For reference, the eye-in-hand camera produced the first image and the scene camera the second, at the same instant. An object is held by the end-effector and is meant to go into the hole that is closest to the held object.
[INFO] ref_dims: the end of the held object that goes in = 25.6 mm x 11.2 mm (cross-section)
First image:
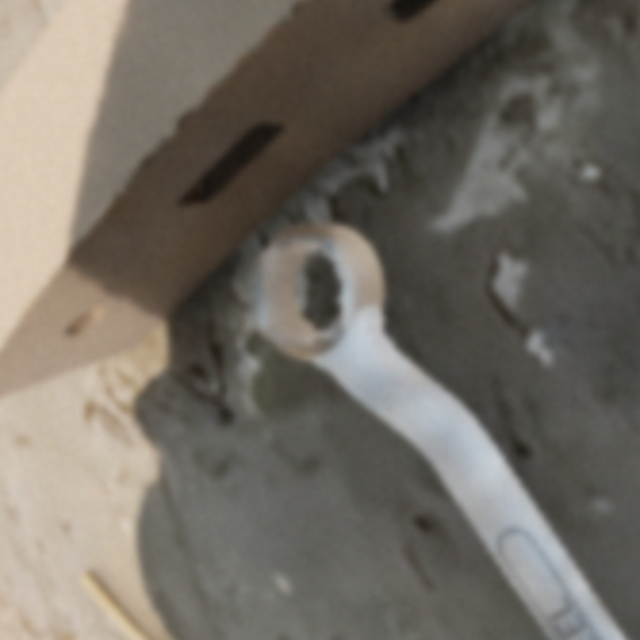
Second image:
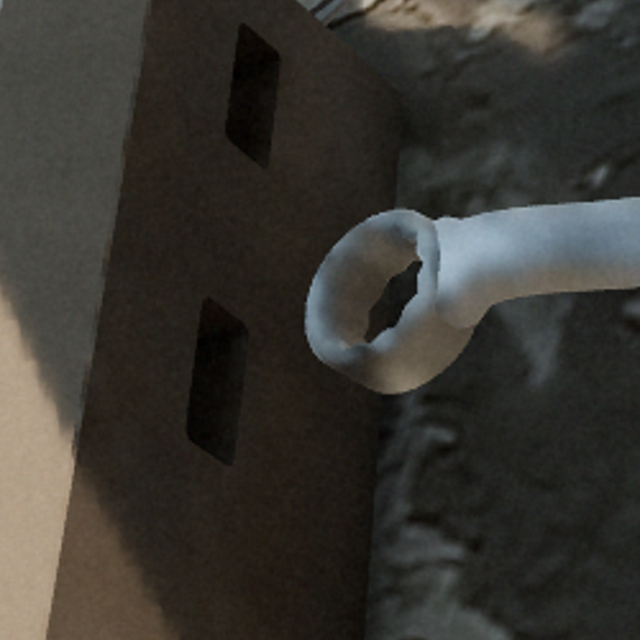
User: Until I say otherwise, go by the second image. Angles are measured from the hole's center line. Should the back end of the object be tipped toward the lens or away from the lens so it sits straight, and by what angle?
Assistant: Away from the lens, 3°

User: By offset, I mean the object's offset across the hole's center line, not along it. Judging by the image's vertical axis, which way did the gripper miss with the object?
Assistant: Up

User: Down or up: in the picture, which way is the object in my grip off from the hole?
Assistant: up

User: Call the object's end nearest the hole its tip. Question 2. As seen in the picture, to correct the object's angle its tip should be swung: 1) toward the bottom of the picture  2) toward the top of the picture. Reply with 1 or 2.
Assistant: 2
